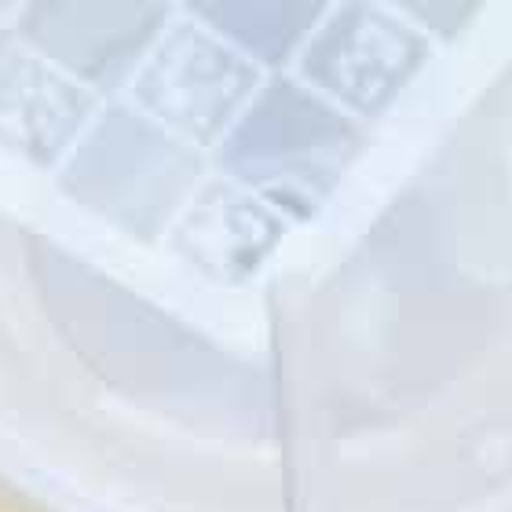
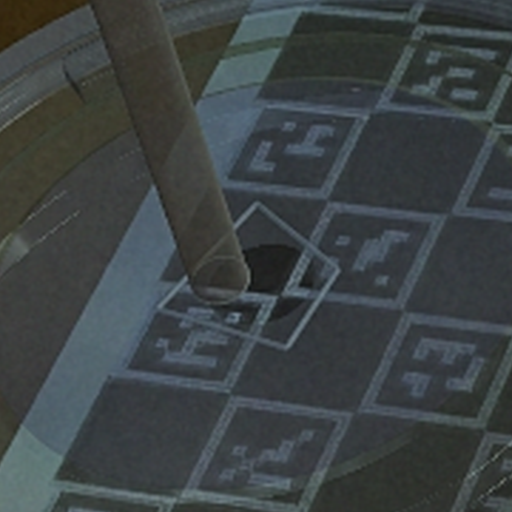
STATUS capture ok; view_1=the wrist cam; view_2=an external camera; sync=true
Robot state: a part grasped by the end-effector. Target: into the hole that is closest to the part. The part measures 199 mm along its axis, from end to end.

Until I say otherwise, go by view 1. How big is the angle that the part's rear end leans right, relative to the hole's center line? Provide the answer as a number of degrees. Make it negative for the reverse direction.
7.3

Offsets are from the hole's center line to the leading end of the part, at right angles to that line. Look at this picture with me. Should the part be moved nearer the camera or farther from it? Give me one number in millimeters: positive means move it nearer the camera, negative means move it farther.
+2 mm
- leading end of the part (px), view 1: (293, 290)
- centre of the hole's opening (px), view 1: (262, 247)
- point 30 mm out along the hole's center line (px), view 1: (240, 416)
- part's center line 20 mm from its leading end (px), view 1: (303, 402)
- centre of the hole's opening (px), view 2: (247, 275)
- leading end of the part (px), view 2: (220, 281)
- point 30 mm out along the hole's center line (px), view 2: (176, 56)
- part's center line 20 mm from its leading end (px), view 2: (177, 155)
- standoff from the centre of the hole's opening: 4 mm
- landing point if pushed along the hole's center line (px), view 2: (230, 309)
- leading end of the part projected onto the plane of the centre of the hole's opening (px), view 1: (295, 268)

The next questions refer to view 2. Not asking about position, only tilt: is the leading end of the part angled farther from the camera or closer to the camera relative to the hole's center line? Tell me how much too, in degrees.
7.3° farther

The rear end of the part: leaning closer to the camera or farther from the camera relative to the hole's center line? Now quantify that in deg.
7.3° closer
